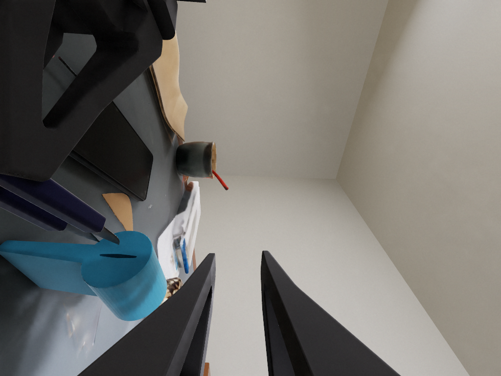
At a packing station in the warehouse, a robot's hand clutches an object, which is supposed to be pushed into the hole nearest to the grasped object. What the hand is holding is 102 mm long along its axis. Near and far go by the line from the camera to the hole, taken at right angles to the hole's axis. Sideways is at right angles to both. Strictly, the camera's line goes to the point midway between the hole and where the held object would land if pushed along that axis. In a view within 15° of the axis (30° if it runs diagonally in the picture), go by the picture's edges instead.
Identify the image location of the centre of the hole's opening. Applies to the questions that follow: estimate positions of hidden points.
x=118, y=255
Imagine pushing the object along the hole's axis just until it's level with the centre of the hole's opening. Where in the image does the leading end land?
x=117, y=256
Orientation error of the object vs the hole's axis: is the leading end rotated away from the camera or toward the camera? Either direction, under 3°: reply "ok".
Away
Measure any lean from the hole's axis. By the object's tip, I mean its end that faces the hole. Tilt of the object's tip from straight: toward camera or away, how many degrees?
Away, 17°
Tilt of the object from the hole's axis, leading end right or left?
Right
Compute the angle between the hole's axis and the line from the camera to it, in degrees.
41°
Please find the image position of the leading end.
x=109, y=243
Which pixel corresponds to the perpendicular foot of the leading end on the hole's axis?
x=109, y=242
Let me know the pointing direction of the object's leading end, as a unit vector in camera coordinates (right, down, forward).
[-0.10, 0.48, 0.87]
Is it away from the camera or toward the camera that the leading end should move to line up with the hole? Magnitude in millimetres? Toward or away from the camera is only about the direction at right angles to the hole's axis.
Away, 0.6 mm
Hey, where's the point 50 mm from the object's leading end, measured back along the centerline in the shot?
x=51, y=208
